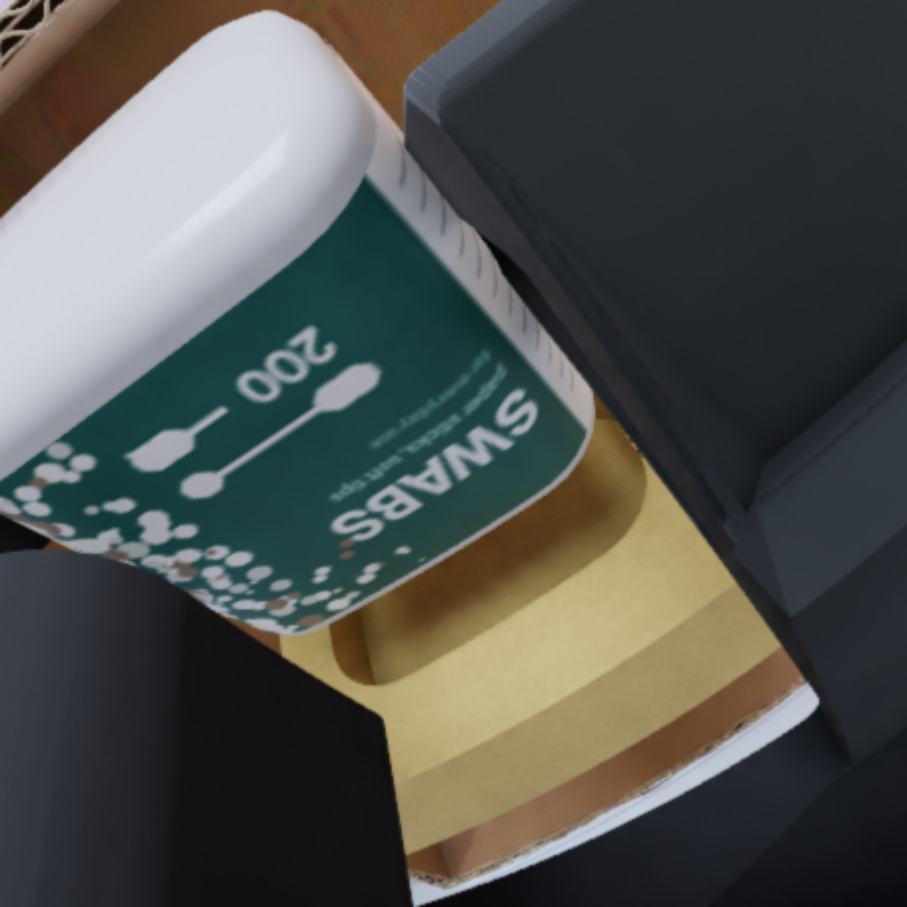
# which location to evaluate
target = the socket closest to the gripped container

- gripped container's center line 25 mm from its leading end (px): (288,384)
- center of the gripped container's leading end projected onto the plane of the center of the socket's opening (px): (480,539)
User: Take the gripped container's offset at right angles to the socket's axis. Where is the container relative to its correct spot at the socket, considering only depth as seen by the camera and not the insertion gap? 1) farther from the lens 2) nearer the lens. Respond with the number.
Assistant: 2
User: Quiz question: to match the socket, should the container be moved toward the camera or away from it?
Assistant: Away from it
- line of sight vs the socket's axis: 44°
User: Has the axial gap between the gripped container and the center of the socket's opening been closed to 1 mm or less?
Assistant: no
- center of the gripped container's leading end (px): (388,458)
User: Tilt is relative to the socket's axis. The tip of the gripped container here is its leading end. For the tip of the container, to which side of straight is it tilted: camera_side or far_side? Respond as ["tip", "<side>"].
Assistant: ["tip", "far_side"]
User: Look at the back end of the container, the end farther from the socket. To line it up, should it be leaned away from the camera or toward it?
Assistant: Away
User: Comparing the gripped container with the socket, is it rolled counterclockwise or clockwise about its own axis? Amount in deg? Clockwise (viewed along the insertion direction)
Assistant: 2° clockwise
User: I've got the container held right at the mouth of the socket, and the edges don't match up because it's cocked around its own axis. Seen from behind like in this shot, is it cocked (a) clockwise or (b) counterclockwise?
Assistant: a
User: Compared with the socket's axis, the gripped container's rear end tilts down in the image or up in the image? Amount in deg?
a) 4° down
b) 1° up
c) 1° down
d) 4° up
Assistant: a
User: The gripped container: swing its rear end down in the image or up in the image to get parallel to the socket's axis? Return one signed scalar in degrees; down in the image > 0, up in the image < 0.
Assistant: -4
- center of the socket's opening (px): (468,532)
